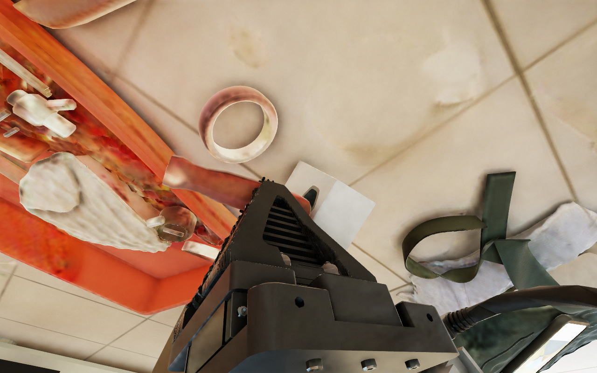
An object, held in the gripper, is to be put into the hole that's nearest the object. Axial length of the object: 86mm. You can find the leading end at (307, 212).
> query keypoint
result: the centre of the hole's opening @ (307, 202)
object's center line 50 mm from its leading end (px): (232, 189)
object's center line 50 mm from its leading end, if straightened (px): (238, 176)
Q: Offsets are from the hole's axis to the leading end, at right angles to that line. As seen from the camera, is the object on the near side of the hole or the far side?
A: near
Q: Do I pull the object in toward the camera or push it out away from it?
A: Push it out away from the camera, 11 mm.
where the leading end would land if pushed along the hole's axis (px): (309, 213)
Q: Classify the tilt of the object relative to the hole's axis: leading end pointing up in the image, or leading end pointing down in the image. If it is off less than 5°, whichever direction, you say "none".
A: up
